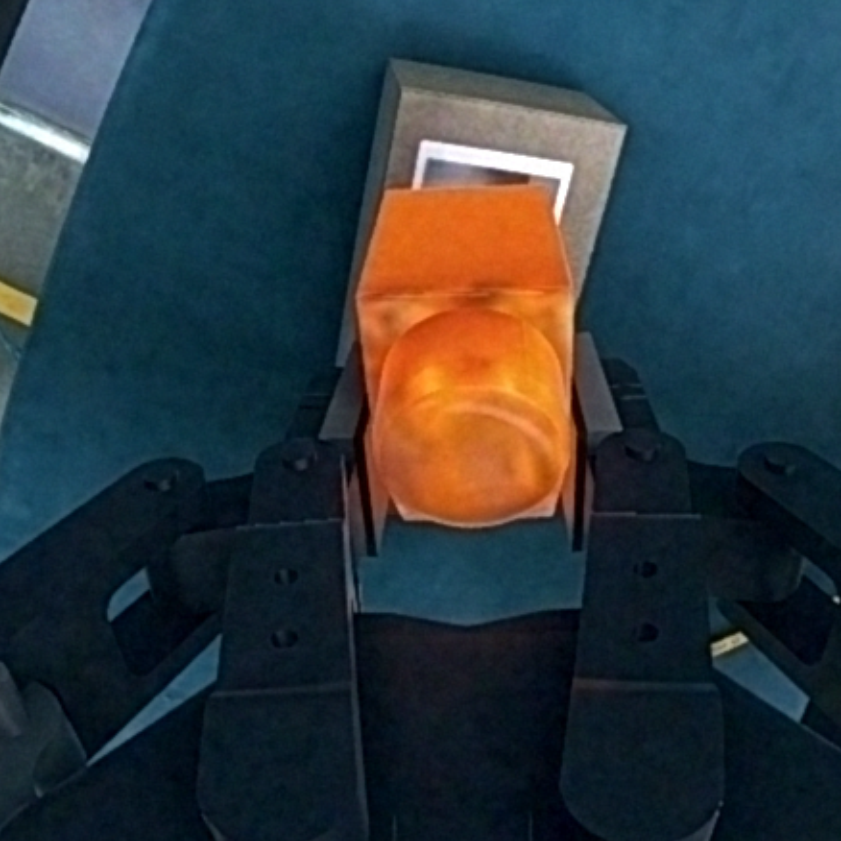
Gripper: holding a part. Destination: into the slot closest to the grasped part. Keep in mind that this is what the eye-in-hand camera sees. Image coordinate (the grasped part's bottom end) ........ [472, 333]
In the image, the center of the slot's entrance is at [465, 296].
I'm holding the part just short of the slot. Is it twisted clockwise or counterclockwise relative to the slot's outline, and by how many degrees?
Counterclockwise, 14 degrees.
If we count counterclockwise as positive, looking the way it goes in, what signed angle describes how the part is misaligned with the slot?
14°
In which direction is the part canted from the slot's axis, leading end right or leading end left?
right
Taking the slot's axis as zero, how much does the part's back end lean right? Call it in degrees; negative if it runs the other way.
-9
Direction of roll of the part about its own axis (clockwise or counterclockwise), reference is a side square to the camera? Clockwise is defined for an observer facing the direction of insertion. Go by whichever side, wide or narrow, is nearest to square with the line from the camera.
counterclockwise
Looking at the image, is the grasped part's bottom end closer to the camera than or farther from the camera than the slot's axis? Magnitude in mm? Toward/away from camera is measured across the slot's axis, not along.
closer, 6.4 mm
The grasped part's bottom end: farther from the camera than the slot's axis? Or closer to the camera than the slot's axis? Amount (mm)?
closer, 6.4 mm
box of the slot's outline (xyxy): [378, 157, 562, 413]
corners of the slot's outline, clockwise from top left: [426, 157], [562, 178], [498, 413], [378, 403]
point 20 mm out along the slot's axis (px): [481, 340]
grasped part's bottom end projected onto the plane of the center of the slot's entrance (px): [452, 275]
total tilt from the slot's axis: 10°
